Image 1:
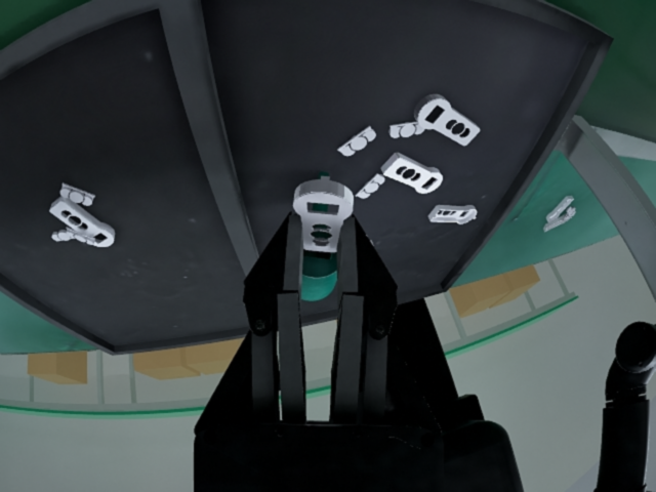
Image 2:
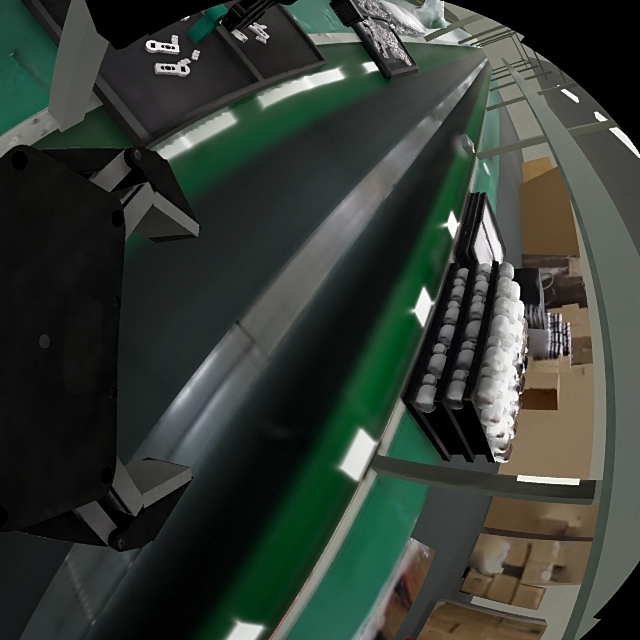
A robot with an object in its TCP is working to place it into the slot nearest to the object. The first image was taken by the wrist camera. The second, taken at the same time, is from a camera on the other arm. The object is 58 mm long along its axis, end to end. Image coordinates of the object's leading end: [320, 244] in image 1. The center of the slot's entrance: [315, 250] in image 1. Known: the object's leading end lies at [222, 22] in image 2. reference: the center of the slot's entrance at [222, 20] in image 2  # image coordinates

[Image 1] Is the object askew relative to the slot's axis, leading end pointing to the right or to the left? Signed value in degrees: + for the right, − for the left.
3.6
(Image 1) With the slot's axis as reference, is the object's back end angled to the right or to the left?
left
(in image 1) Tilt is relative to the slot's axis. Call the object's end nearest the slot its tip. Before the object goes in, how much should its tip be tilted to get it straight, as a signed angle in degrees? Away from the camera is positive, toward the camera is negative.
-10.0°
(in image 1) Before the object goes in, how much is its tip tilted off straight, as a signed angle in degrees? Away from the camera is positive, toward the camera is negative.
+10.0°
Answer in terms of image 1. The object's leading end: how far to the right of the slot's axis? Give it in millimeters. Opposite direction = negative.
2
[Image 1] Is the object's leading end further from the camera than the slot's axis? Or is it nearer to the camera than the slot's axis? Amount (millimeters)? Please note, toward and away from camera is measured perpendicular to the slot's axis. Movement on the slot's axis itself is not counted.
further, 2 mm
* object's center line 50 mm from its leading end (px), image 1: [323, 195]
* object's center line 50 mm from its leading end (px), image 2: [242, 38]
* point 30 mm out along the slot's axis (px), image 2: [231, 31]
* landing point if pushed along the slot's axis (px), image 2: [221, 20]
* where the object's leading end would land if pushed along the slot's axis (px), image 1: [320, 248]
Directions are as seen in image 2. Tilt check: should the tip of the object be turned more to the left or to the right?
right
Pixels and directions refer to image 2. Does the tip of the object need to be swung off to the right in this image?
Yes.
